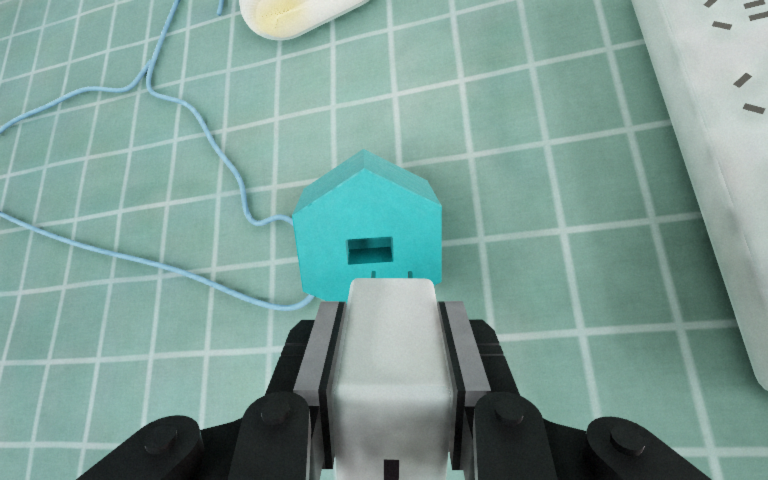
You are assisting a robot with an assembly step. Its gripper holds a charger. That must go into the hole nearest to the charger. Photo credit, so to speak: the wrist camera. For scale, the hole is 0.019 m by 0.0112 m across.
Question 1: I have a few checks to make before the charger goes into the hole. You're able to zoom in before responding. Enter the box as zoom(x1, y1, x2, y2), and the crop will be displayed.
zoom(280, 170, 480, 370)
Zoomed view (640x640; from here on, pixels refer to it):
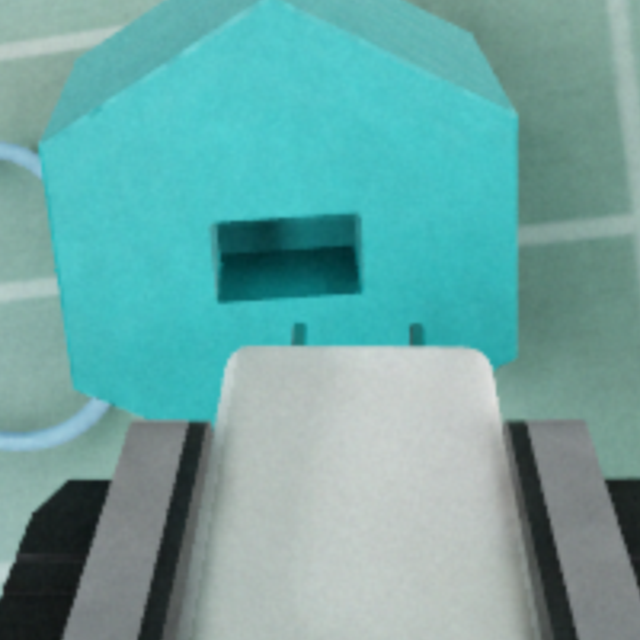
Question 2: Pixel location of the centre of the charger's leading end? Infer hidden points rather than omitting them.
[357, 347]
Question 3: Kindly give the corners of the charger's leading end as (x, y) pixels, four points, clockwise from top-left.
[292, 320], [423, 321], [421, 373], [293, 372]
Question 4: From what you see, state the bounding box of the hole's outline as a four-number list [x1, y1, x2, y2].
[208, 212, 365, 303]
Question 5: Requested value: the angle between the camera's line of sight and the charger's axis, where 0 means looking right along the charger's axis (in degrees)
28
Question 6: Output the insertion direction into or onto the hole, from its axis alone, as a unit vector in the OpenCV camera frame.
[-0.05, -0.39, 0.92]
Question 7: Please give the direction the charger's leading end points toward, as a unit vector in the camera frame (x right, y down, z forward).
[0.02, -0.39, 0.92]
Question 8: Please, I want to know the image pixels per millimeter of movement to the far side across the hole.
7.3
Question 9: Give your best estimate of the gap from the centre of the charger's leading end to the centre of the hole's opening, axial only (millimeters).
23.9
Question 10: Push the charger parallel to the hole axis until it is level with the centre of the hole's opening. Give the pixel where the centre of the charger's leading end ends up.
[344, 258]
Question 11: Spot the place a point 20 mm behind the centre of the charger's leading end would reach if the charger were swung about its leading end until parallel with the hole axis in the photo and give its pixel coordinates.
[372, 444]
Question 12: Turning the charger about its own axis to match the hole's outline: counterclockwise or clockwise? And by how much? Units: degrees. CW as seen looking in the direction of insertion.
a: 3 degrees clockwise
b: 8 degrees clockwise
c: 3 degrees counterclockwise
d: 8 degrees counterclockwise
c
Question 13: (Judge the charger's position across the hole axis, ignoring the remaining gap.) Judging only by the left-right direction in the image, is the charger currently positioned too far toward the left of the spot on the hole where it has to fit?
No
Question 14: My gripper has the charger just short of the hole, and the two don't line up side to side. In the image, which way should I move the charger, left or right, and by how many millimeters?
Left, 7.1 mm
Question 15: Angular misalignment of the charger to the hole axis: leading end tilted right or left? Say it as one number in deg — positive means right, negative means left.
+4
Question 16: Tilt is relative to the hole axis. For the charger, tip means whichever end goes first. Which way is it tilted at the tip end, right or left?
right
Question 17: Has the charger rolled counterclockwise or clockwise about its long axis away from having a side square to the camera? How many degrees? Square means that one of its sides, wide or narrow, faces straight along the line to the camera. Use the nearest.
1 degree clockwise
